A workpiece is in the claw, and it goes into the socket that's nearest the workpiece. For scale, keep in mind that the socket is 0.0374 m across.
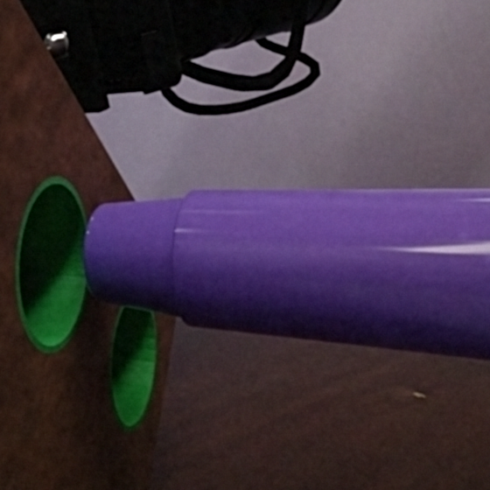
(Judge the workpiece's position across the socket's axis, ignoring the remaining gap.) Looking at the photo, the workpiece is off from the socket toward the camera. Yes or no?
No
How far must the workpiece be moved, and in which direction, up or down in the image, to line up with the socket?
3.3 mm down
